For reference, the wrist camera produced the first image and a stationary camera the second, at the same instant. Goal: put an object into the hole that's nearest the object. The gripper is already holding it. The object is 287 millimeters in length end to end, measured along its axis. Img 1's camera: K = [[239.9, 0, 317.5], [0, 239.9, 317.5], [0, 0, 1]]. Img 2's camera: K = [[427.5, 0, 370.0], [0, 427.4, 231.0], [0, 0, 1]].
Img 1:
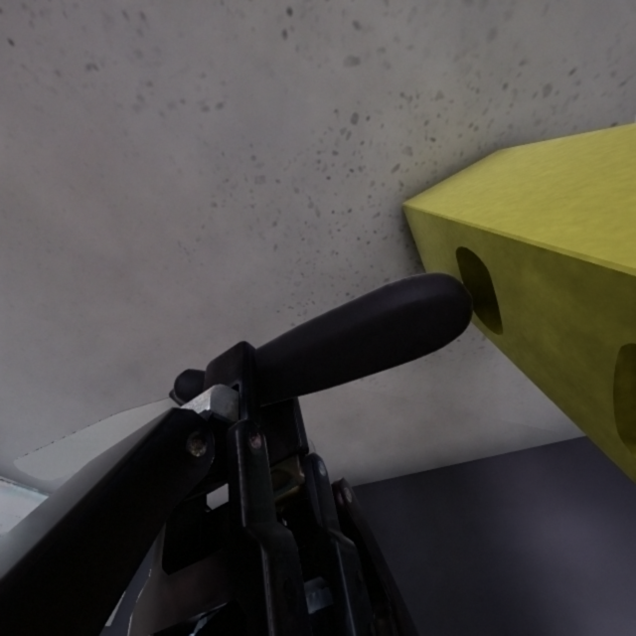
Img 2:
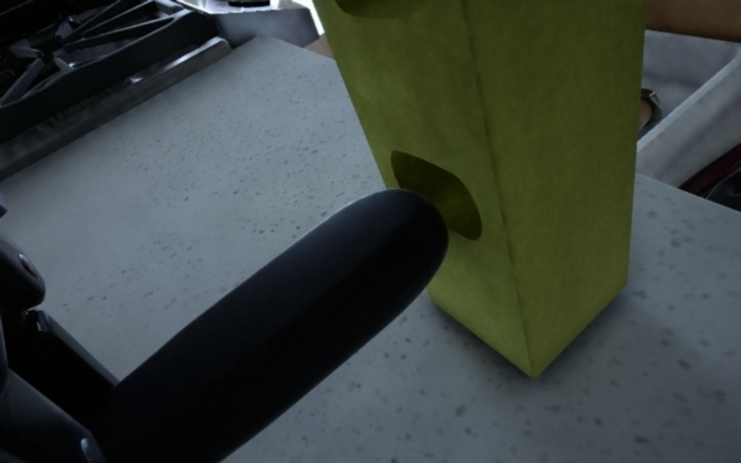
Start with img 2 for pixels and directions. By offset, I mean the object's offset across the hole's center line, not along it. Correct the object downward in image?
No
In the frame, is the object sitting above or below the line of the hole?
Below
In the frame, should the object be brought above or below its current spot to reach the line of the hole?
Above
